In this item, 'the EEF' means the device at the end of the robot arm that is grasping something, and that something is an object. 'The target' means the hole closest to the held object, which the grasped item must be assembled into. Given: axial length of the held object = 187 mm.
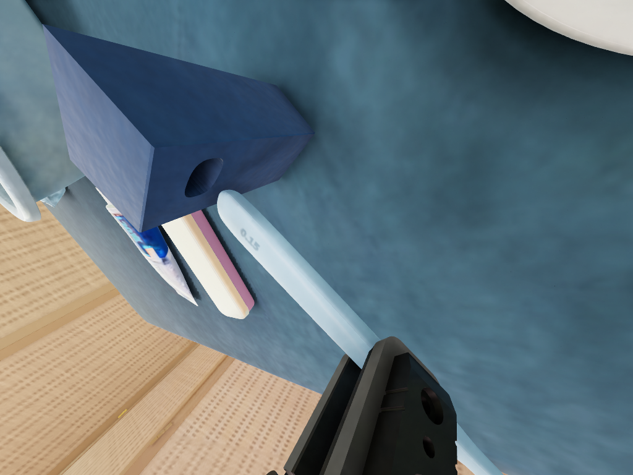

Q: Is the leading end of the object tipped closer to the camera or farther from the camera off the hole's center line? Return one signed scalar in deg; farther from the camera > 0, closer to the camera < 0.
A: +13
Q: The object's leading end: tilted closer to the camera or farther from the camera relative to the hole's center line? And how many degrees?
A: 13° farther
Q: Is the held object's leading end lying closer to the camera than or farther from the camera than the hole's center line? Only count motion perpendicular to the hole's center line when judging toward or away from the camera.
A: farther
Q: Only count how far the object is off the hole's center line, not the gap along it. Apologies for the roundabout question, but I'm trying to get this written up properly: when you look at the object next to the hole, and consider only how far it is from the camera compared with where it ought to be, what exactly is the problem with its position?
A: It's too far from the camera
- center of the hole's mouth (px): [204, 178]
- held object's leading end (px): [220, 195]
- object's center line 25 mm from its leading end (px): [261, 239]
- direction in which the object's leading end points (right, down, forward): [-0.69, -0.71, 0.14]
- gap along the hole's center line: 4.3 mm
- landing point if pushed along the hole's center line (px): [212, 186]
